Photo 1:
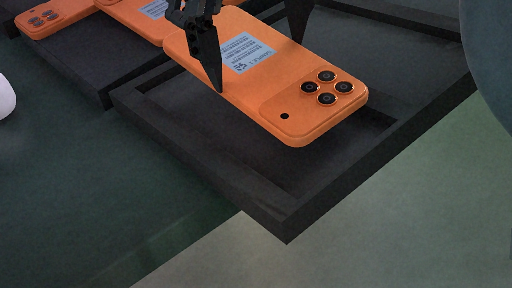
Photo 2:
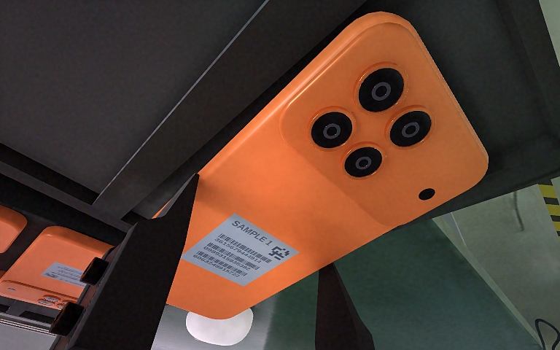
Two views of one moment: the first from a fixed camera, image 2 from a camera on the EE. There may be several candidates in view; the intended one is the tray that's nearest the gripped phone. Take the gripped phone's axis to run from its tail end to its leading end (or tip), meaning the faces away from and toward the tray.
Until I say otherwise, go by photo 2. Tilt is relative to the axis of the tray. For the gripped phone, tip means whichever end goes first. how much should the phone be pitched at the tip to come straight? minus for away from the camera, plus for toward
+9°

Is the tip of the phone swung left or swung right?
It's swung left.

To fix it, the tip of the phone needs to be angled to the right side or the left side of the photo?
It needs to be angled to the right side.

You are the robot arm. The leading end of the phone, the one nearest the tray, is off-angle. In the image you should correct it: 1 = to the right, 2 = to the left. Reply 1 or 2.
1

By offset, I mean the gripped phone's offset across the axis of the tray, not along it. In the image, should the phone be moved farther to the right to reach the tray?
Yes

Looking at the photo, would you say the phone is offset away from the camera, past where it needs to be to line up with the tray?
No

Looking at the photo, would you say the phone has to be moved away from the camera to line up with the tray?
Yes

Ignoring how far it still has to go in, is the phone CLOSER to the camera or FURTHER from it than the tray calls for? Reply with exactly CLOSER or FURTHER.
CLOSER
